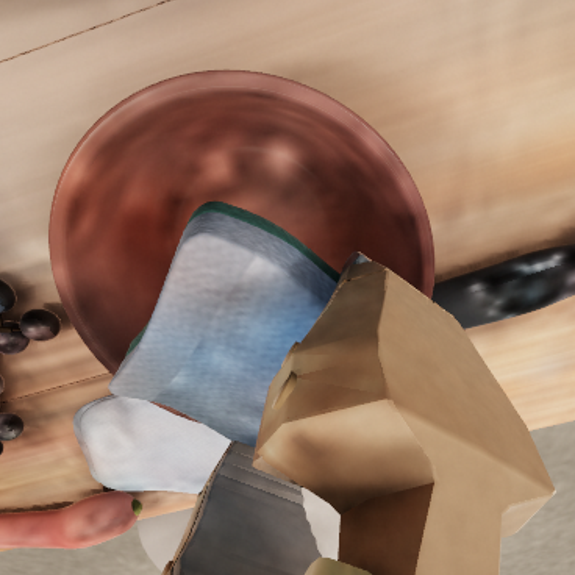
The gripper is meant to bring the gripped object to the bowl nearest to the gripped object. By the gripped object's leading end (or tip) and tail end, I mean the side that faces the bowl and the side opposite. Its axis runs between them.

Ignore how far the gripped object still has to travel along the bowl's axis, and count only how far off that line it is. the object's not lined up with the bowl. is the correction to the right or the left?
to the left
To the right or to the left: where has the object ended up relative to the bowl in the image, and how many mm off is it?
To the right, 24.0 mm
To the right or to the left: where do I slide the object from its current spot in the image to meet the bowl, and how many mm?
To the left, 24.0 mm
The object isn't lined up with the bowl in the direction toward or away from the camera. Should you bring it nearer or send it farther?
Nearer
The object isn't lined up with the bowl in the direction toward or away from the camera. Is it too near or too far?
Too far
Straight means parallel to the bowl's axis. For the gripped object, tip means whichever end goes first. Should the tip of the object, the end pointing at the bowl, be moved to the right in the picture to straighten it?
Yes
